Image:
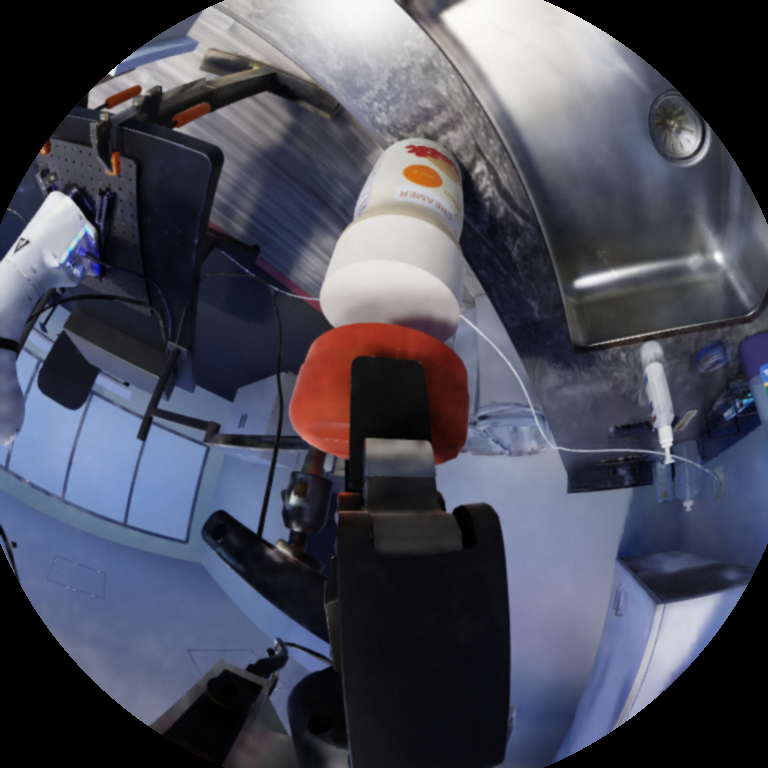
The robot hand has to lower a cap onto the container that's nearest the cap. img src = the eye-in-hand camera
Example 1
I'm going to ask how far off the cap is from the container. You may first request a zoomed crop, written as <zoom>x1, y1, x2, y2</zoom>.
<zoom>280, 210, 520, 450</zoom>
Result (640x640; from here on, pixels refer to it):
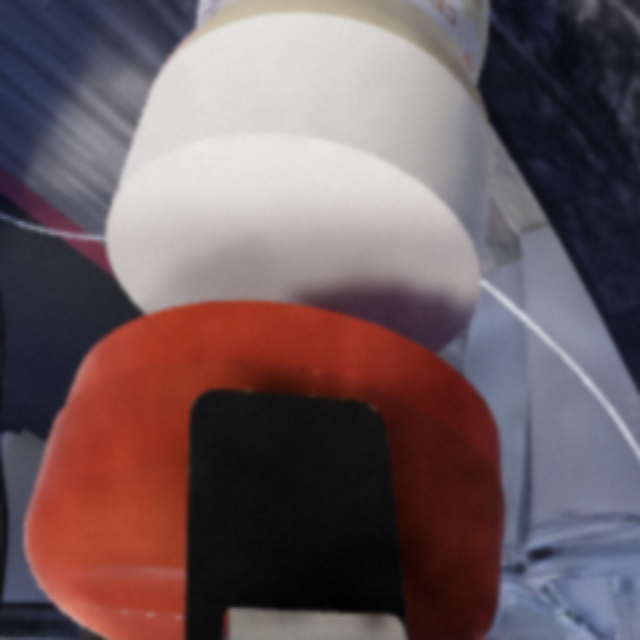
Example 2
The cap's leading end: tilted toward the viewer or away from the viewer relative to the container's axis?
away
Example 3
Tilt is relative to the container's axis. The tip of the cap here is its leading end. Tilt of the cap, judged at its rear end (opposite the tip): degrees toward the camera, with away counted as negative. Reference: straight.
4°
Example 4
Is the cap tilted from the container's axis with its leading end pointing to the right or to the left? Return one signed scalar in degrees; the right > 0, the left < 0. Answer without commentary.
0
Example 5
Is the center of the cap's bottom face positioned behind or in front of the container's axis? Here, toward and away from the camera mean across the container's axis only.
behind
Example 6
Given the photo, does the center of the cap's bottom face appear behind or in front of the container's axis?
behind
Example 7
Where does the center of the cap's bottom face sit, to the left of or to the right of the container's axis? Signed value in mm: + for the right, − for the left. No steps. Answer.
4.1
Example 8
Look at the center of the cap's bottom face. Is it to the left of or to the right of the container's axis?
right
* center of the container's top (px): (289, 279)
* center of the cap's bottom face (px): (283, 442)
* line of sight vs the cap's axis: 60°
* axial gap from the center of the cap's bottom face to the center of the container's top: 25.4 mm
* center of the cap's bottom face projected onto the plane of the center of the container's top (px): (304, 321)
